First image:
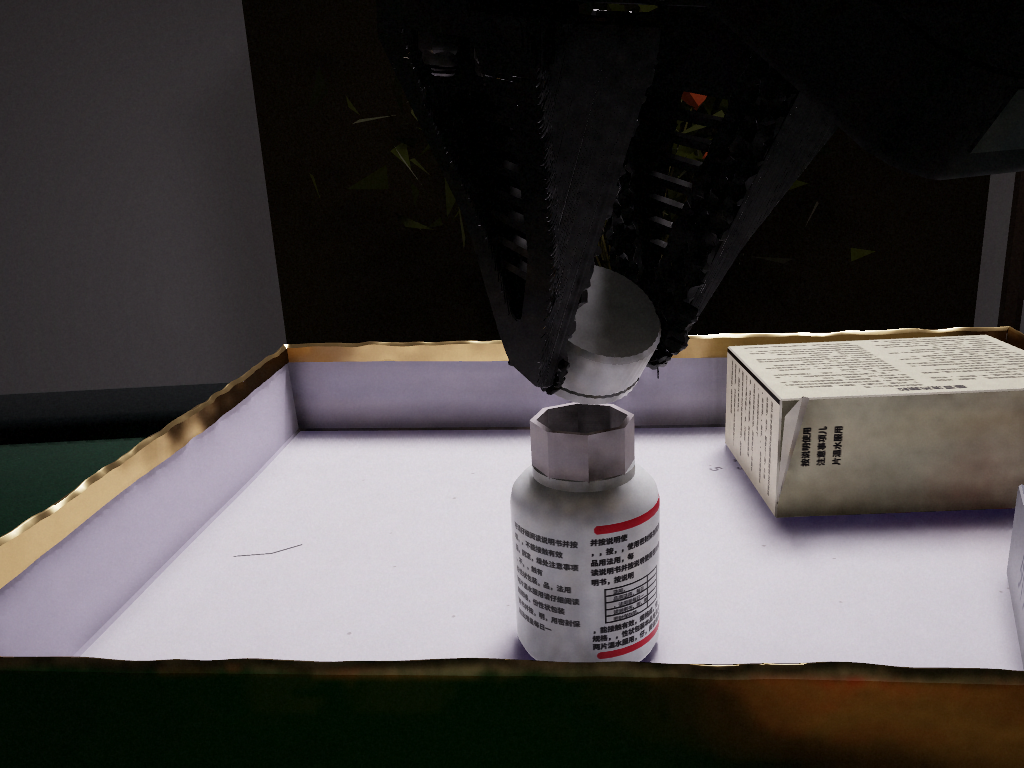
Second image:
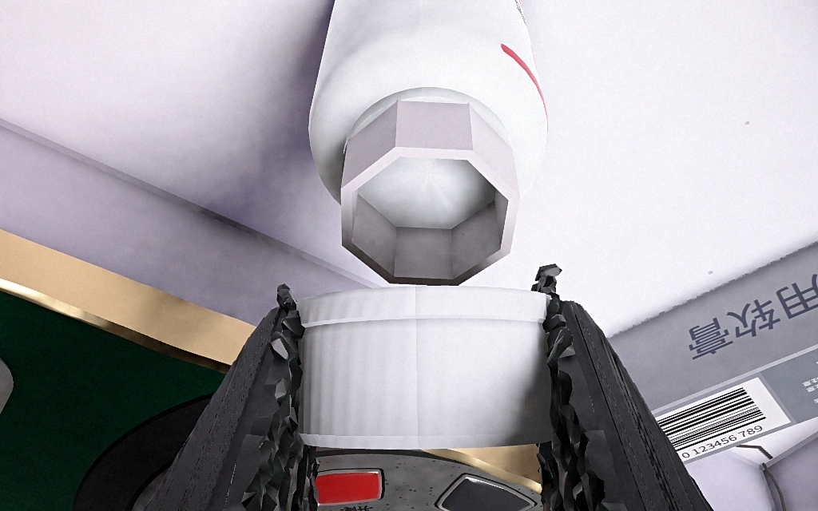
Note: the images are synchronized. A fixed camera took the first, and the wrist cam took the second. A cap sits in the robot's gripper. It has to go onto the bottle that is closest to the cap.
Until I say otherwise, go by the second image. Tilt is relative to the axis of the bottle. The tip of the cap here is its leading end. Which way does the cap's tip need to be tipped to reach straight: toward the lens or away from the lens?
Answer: Away from the lens, by 38°.
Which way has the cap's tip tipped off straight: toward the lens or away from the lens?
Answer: Toward the lens, by 38°.
